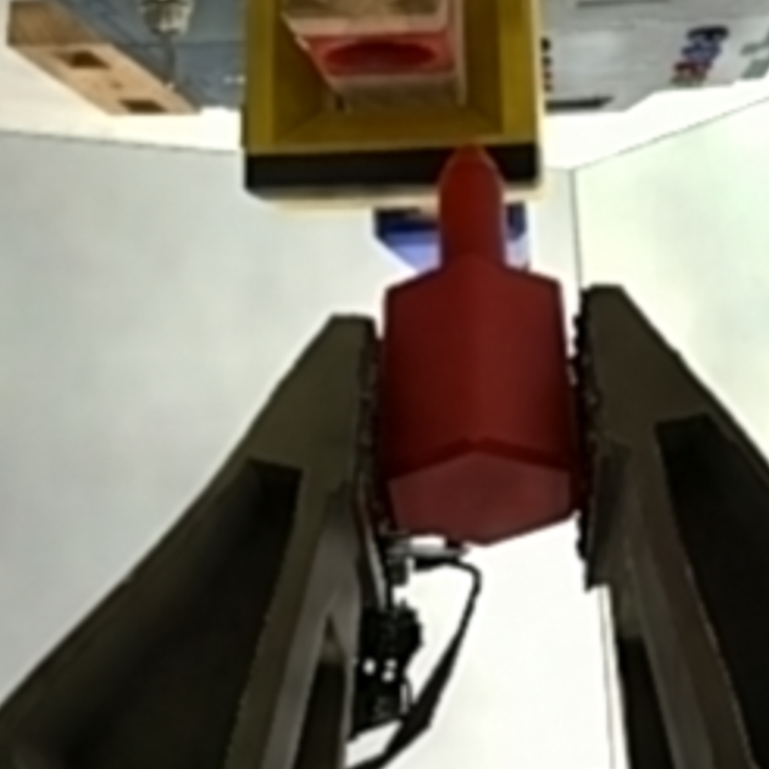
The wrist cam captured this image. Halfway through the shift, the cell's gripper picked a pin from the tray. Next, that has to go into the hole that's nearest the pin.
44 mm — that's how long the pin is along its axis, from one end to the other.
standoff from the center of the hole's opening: 10.7 mm
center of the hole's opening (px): (379, 55)
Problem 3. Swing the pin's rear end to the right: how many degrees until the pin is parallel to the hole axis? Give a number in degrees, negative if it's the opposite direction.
1
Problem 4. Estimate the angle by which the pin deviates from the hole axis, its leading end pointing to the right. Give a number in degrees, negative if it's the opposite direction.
1
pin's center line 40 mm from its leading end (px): (479, 464)
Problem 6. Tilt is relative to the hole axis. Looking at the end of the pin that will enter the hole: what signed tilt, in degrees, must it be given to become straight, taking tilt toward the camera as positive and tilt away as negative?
36°
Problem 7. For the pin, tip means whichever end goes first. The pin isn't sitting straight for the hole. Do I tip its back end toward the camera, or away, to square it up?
Away
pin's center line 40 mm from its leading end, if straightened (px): (483, 517)
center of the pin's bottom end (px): (469, 152)
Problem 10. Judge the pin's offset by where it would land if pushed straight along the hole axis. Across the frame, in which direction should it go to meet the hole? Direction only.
left
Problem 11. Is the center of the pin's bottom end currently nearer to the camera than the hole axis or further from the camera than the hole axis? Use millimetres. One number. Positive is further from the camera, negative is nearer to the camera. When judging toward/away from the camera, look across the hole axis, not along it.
2.3
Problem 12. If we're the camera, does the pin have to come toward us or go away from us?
toward us
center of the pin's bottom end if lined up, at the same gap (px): (381, 151)
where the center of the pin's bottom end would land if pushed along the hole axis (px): (466, 58)
